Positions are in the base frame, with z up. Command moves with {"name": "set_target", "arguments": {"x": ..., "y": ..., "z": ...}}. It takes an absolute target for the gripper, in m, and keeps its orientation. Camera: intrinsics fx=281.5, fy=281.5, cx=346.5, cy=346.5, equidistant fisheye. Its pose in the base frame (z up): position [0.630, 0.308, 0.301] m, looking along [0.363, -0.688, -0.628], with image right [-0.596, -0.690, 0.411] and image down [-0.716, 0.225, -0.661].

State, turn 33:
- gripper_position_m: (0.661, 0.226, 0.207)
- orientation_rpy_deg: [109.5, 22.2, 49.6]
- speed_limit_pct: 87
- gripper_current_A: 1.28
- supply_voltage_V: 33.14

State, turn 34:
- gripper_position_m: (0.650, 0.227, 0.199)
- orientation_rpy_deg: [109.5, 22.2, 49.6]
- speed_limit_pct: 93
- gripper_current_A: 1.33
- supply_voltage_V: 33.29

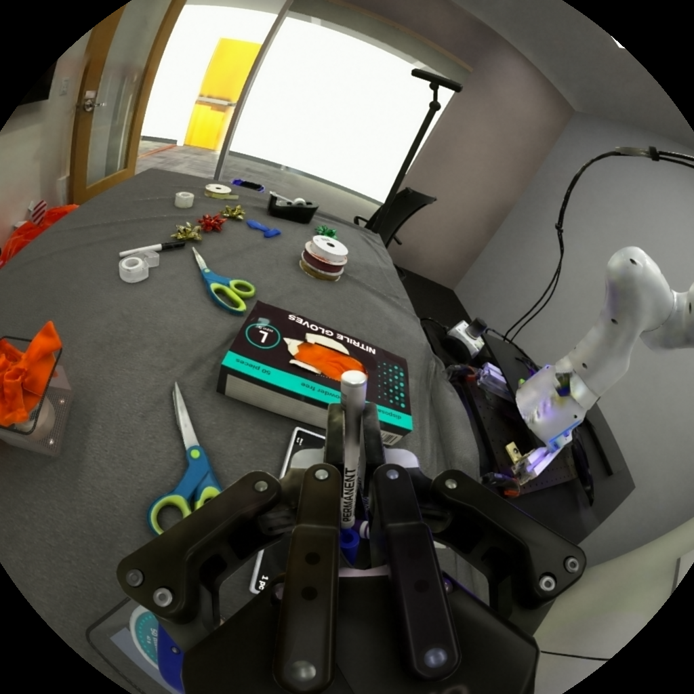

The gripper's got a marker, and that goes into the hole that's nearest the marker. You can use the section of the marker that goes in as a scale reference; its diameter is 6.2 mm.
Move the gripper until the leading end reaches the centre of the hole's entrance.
{"name": "set_target", "arguments": {"x": 0.646, "y": 0.224, "z": 0.192}}
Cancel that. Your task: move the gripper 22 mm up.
{"name": "set_target", "arguments": {"x": 0.650, "y": 0.227, "z": 0.221}}
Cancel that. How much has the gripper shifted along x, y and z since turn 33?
(-0.011, 0.001, -0.008)
